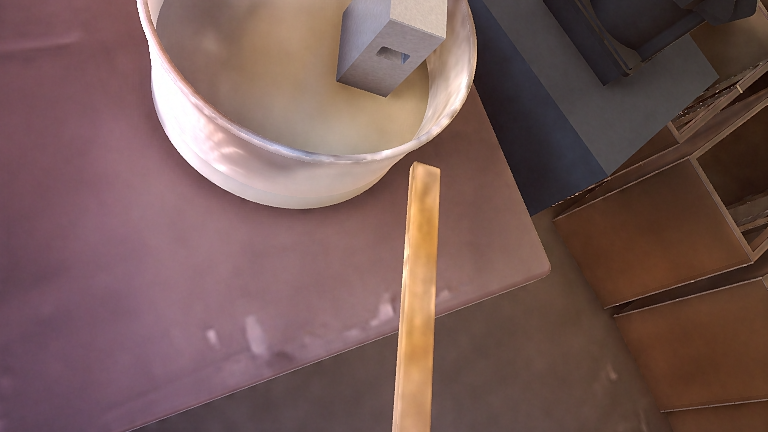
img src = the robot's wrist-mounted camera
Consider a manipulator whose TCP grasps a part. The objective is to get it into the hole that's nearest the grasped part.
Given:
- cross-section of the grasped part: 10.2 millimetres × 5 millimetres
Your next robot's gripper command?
Swing the part's rear end 13.2° away from the camera, pivoting on its leading end. Turn it 6.4° clockwise, as seen from its rear end. Move the part 14 mm left and 6 mm away from the camera. Then push it straight in.
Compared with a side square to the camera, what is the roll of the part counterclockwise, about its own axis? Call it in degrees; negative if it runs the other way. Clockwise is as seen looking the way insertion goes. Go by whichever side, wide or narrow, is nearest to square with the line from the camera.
-21.9
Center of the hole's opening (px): [392, 55]
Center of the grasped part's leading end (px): [425, 168]
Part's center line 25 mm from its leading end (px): [422, 226]
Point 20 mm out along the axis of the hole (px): [389, 100]
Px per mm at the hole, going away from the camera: 1.5
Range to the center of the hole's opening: 30.5 cm
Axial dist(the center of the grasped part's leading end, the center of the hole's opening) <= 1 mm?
No
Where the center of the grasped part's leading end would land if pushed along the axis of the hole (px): [431, 47]
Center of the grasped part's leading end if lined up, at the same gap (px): [384, 173]
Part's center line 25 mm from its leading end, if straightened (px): [422, 234]
